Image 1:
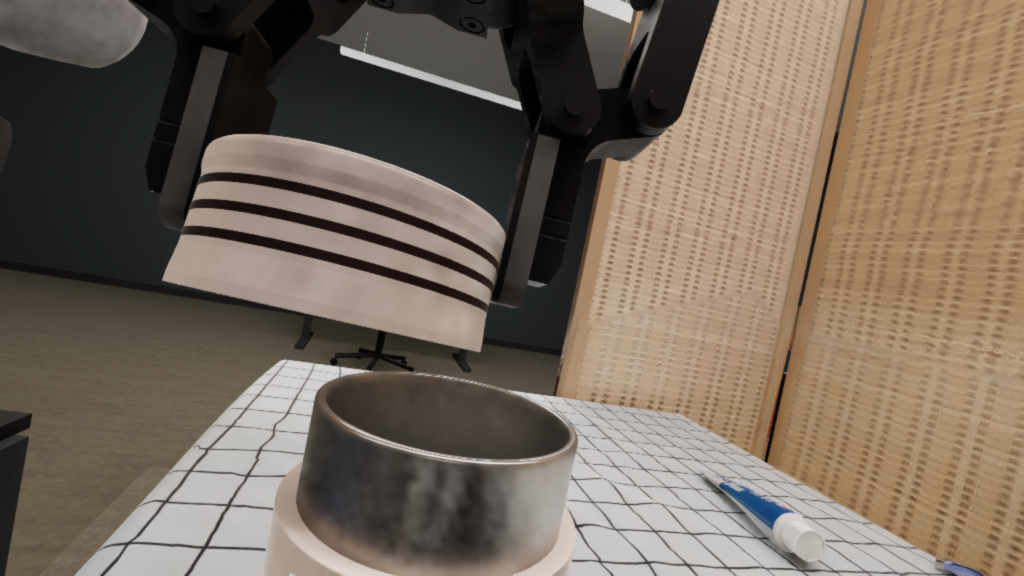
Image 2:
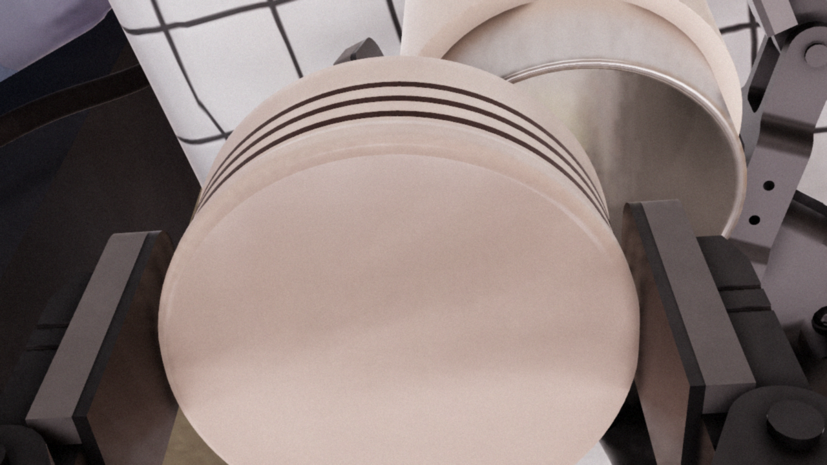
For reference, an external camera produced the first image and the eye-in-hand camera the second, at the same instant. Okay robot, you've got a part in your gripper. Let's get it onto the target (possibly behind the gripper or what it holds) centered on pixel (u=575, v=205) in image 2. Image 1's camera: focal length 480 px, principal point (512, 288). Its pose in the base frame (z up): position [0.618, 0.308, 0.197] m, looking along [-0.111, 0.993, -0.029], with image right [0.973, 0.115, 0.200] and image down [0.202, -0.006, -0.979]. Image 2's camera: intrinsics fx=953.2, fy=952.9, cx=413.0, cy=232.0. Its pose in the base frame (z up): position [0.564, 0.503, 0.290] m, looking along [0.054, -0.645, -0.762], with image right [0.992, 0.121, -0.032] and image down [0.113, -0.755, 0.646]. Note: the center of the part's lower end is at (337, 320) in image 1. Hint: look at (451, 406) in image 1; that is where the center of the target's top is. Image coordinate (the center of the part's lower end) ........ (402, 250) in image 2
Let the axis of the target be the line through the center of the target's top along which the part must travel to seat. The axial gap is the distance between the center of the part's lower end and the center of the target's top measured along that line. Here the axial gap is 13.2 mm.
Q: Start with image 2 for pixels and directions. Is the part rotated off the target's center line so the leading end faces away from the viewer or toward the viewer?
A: Away
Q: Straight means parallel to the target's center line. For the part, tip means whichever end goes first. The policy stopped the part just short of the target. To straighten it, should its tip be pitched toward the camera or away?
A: Its tip should be pitched toward the camera.
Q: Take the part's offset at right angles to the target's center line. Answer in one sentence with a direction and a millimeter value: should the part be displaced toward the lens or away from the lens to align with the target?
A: It should be displaced 3 mm away from the lens.
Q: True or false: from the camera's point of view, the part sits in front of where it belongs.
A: True
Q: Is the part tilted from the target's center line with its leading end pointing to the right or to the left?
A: Left
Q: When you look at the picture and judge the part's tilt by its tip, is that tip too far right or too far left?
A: The tip is too far left.
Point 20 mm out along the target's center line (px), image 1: (470, 315)
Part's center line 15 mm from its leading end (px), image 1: (355, 253)
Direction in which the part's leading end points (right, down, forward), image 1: [-0.22, 0.97, -0.14]
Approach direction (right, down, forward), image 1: [-0.20, 0.98, 0.03]
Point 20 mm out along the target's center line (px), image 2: (588, 289)
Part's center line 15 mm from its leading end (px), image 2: (400, 306)
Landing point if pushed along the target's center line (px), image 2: (406, 197)
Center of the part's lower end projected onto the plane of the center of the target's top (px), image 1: (325, 379)
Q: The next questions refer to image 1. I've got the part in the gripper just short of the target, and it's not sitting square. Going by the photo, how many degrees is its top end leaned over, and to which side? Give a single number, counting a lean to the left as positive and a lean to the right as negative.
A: -3.2°
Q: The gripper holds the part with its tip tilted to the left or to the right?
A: The tip is tilted to the left.
